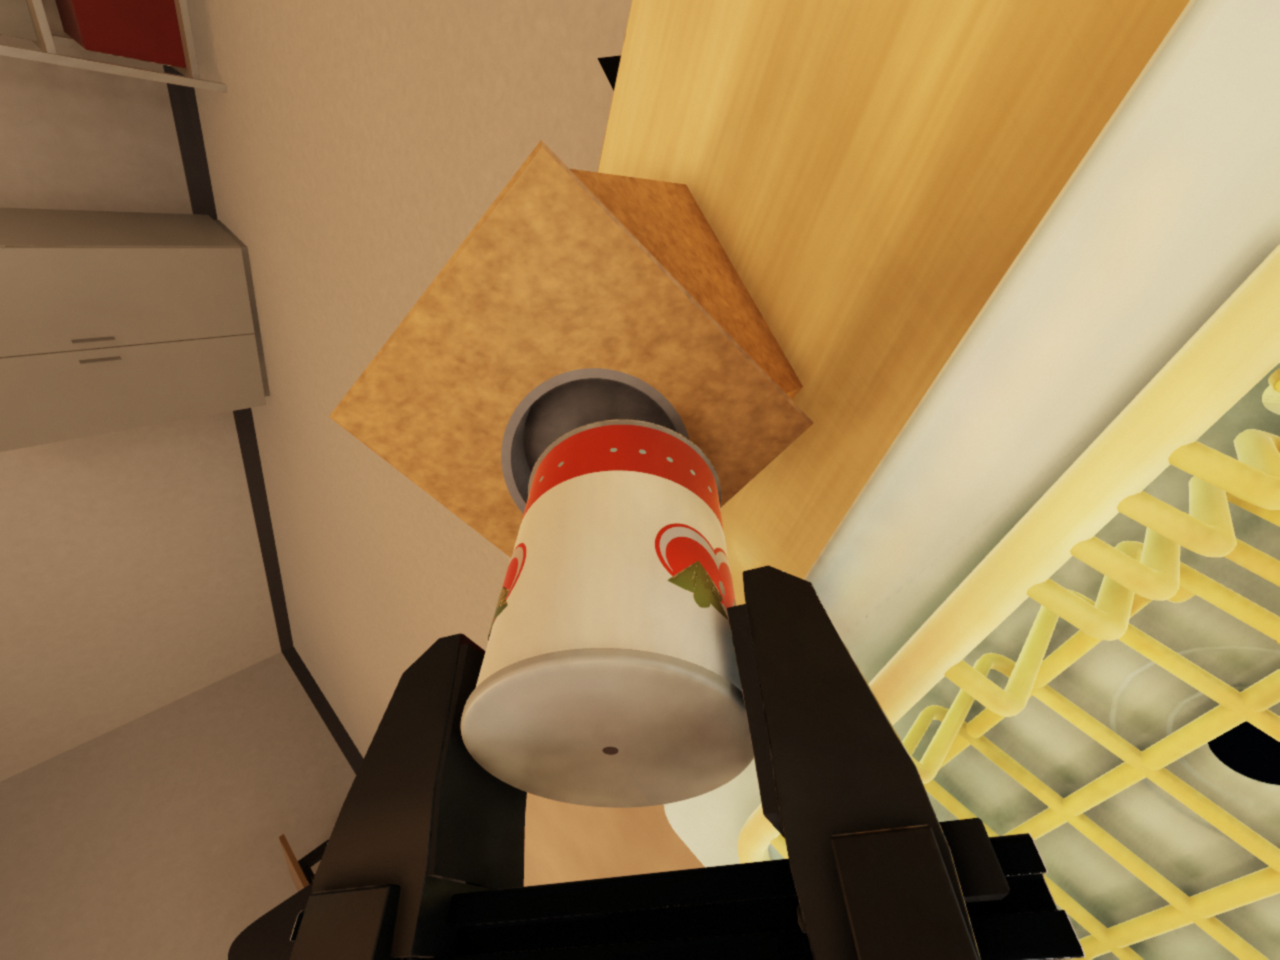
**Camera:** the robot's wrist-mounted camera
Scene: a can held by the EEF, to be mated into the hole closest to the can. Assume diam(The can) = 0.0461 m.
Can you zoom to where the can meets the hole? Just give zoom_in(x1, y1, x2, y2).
zoom_in(360, 340, 890, 870)
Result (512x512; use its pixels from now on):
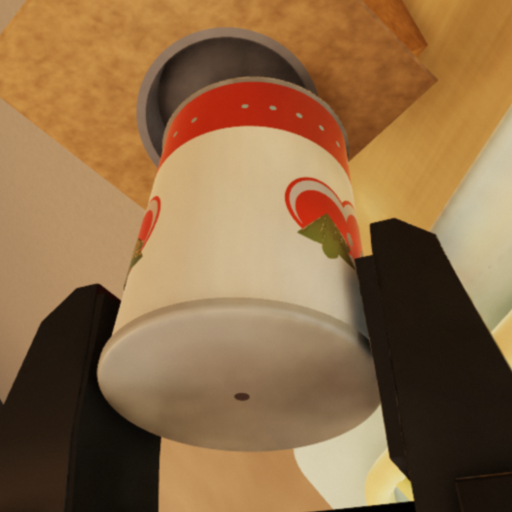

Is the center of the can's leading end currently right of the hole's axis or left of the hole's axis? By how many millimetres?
Right, 8.4 mm

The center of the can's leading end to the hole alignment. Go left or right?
Left

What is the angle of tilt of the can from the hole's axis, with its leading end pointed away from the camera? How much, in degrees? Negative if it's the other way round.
-17
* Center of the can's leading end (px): [255, 155]
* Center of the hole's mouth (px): [228, 119]
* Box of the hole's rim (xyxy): [146, 36, 311, 193]
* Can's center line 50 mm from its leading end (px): [245, 341]
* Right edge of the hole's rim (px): [310, 131]
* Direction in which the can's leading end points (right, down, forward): [0.02, -0.62, 0.79]
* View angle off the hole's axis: 20 degrees
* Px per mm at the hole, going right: 3.5
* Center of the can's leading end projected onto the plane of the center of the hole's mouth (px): [257, 126]
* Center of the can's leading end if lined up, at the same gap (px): [222, 148]
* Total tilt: 17 degrees
